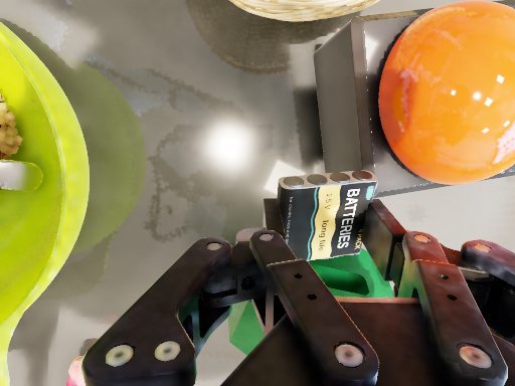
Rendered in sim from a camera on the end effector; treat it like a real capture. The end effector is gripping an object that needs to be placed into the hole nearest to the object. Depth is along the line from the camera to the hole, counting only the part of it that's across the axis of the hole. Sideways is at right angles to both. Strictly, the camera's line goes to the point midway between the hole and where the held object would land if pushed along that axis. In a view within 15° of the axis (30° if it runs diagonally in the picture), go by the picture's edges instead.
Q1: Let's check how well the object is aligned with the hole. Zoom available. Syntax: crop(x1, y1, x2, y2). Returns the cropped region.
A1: crop(180, 130, 390, 340)
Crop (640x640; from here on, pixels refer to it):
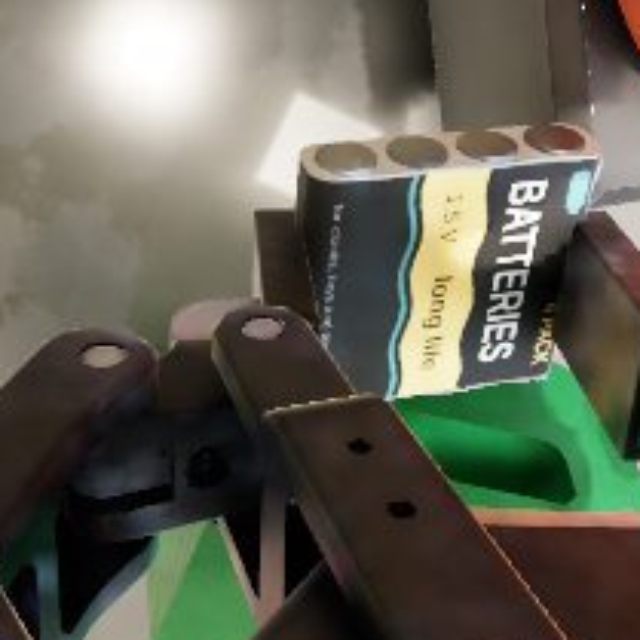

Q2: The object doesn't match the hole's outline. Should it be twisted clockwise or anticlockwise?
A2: clockwise

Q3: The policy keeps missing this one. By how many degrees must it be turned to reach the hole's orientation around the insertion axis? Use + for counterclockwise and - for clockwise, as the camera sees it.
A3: -13°

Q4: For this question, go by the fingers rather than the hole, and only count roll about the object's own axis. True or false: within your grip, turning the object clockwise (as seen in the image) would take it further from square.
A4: False

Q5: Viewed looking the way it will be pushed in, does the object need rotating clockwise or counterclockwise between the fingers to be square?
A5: clockwise

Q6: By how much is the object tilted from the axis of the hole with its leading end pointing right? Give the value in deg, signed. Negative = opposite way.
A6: 16

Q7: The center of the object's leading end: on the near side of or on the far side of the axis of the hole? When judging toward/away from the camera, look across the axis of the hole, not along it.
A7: Far side

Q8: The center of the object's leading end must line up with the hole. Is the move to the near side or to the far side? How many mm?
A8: Near side, 3.8 mm

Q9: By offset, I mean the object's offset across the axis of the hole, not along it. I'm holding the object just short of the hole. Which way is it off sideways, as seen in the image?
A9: Left.

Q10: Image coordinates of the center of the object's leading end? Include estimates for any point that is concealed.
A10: (418, 375)

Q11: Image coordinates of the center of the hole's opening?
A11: (440, 446)

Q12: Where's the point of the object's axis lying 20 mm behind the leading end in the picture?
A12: (433, 276)

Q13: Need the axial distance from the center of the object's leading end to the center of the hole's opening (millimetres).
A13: 7.3 mm

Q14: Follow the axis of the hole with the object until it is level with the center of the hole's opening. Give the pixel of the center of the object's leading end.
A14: (402, 404)

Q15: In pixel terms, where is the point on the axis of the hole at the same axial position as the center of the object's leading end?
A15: (458, 418)

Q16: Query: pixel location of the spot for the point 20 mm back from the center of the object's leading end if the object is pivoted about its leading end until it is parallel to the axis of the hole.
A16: (468, 288)
